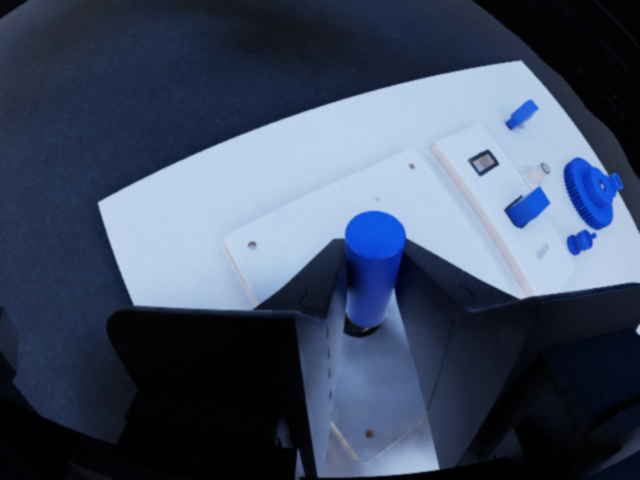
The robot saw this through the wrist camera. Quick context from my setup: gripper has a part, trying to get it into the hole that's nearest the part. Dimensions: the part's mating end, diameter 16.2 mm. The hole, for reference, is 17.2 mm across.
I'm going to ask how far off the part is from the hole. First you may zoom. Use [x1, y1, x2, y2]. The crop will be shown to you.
[320, 190, 510, 380]
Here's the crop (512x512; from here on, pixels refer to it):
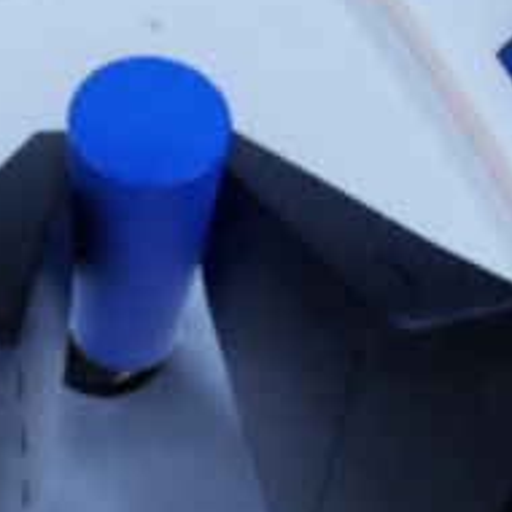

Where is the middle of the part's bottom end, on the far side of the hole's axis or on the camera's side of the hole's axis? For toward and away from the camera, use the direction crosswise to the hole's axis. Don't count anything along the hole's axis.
far side

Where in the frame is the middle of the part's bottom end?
(125, 322)

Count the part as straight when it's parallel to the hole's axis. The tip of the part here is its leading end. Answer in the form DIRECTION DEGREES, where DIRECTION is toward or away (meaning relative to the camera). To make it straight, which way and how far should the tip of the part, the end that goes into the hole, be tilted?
toward 8

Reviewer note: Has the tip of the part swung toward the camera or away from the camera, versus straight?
The tip has swung 8° away from the camera.

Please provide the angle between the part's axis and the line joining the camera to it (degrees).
24 degrees

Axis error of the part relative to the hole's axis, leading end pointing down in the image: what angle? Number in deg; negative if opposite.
21

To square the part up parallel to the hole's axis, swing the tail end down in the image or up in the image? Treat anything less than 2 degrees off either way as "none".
down

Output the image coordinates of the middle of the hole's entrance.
(104, 326)

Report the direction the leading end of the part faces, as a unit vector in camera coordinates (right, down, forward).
[0.08, 0.59, 0.80]

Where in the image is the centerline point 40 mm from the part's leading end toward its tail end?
(142, 170)

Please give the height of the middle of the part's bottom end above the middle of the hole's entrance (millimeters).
4.7 mm

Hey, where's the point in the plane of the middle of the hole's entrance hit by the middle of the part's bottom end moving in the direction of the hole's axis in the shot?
(115, 326)

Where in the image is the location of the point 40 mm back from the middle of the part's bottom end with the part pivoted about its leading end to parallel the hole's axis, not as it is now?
(249, 269)

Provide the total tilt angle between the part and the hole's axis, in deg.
22 degrees
